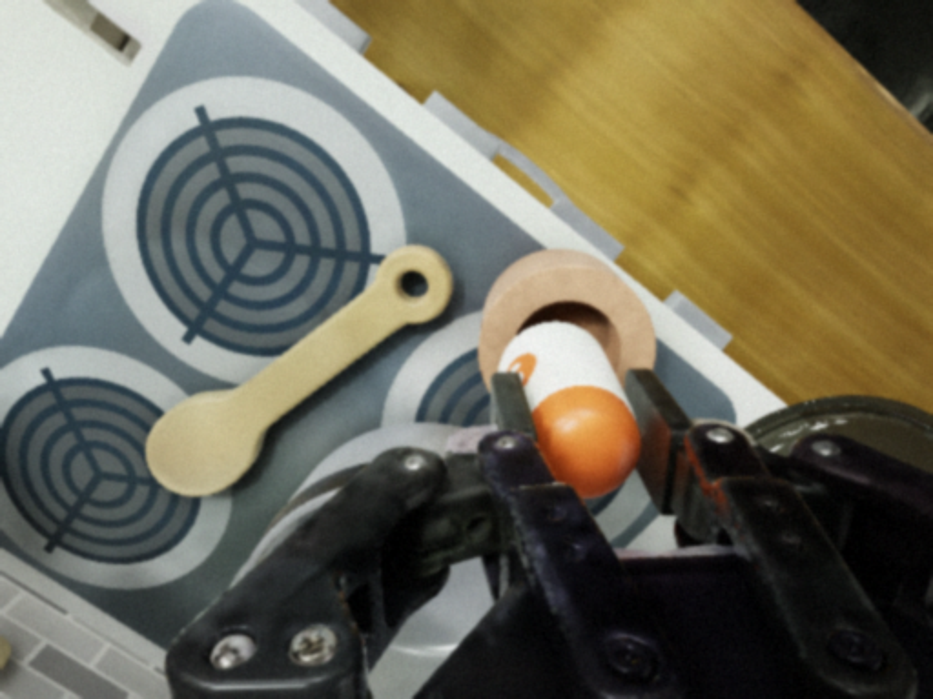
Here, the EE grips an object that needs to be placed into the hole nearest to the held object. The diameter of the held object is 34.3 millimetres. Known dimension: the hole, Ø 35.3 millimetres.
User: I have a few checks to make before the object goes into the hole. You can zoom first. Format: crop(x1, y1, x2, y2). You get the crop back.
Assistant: crop(420, 160, 730, 470)
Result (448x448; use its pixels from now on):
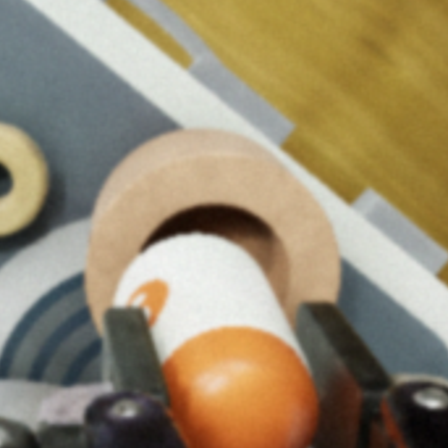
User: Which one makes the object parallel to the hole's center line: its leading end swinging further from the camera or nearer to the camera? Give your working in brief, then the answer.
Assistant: If it were straight, the object would be seen about 20° from end-on
It's seen about 23° from end-on
Its rear end leans 23 - 20 = 3° further from the camera, so its leading end points nearer to the camera
Final answer: further
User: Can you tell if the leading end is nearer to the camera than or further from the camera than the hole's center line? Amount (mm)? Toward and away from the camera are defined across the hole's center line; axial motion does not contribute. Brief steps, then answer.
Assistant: Leading end at (190, 305), hole at (211, 279)
Gap along the axis ≈ 7.7 mm
Pushed straight in, it lands at (187, 294)
Its miss has a component of 8.9 px further from the camera
Scale that way ≈ 4.17 px/mm
Offset = 8.9 / 4.17 = 2.1 mm
Final answer: further, 2.1 mm
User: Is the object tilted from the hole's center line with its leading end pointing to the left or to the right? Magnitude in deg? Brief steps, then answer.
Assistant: Leading end at (190, 305)
50 mm back along its center line: (236, 413)
If it were straight, that would be at (211, 403)
The difference has a component of 21.5 px to the right
At about 5.97 px/mm, that's 21.5 / 5.97 = 3.6 mm
Its rear end leans asin(3.6 / 50) = 4° that way, so its leading end points to the left
Final answer: left, 4 degrees
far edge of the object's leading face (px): (207, 372)
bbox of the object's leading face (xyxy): [113, 232, 266, 375]
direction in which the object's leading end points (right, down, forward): [-0.03, -0.33, 0.94]
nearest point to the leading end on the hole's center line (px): (215, 290)
